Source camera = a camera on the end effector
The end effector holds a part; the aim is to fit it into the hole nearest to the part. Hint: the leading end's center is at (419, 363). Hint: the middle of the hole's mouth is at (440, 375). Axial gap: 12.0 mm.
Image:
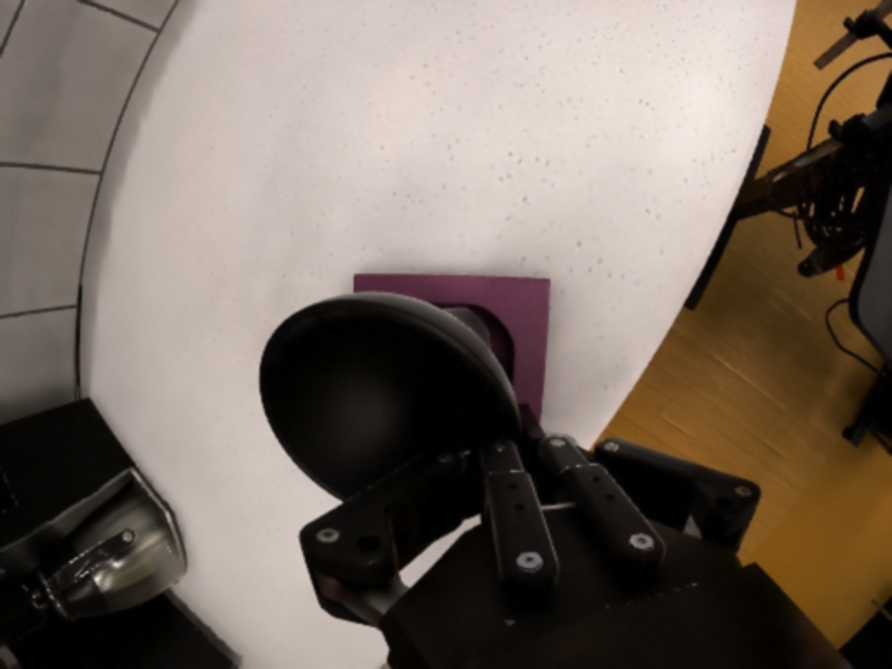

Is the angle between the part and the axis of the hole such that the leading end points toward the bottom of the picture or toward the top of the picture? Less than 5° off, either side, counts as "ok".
up
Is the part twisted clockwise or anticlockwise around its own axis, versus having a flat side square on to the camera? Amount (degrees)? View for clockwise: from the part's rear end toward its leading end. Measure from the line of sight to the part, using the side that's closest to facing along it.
anticlockwise, 27°
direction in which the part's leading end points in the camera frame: [0.25, -0.43, 0.87]
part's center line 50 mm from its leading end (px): (385, 419)
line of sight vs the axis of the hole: 22°
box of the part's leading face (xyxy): [353, 294, 491, 426]
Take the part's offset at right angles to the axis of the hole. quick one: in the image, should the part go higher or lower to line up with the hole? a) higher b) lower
b
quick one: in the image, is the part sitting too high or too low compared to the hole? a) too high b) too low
a
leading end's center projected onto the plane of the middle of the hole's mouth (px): (426, 359)
